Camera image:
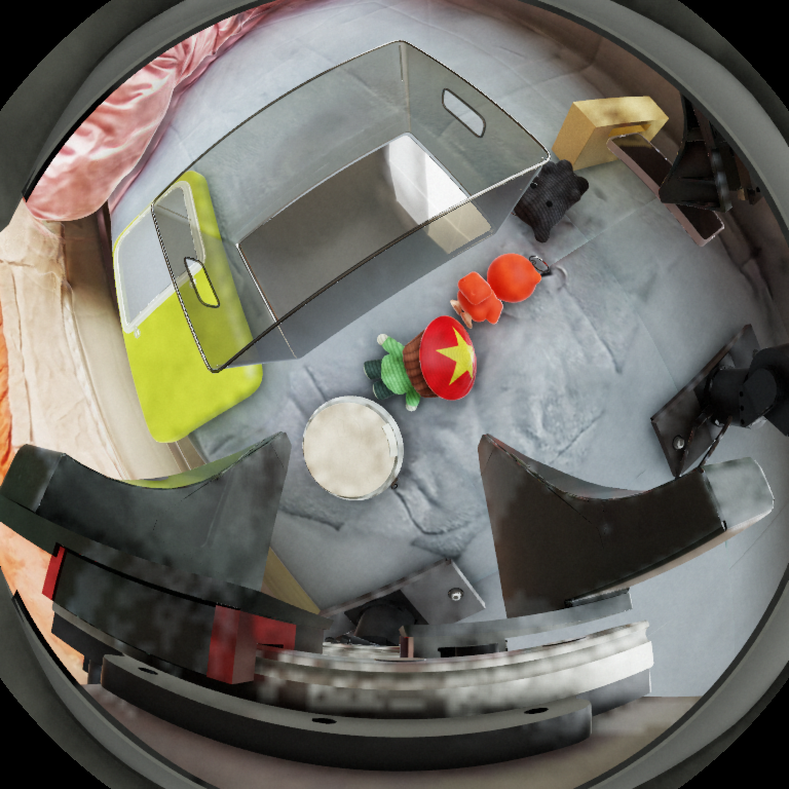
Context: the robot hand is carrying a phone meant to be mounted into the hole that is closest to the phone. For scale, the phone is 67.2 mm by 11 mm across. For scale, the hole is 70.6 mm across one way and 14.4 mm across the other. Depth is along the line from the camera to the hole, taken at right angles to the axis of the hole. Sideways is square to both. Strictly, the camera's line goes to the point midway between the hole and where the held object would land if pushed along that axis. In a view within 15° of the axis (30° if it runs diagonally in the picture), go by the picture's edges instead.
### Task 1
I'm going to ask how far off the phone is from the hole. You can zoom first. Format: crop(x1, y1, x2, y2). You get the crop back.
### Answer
crop(520, 80, 720, 280)
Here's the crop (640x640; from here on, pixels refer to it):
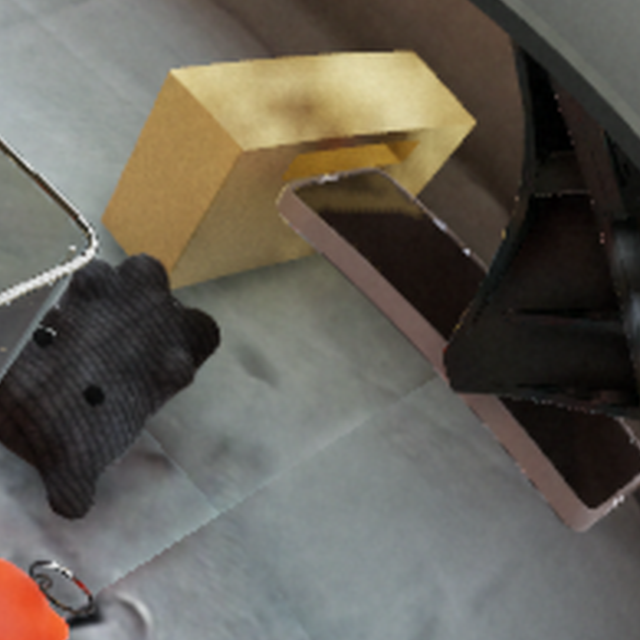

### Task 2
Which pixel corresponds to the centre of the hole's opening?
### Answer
(354, 158)

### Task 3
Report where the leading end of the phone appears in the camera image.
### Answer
(324, 182)

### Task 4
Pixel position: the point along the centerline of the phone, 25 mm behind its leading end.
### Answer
(378, 231)

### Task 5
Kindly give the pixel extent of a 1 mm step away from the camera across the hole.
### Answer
1.1

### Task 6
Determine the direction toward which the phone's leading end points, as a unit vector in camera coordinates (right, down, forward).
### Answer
[-0.52, -0.84, 0.19]

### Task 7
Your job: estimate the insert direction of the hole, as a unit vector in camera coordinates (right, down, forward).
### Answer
[-0.43, -0.90, 0.03]

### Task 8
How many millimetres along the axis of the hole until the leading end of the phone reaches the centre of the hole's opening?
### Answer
4.3 mm

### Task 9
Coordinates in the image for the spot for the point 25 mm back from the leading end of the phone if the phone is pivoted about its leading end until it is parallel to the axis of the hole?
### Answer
(369, 239)

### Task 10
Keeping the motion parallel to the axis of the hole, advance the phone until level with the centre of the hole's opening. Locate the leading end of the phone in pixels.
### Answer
(316, 173)

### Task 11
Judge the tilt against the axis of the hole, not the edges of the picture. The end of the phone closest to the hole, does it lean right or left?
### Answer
It leans left.

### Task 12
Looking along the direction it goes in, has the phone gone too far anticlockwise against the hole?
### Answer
No

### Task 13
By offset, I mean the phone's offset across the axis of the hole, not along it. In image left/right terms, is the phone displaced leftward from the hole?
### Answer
Yes

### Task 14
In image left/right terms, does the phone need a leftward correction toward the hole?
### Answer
No
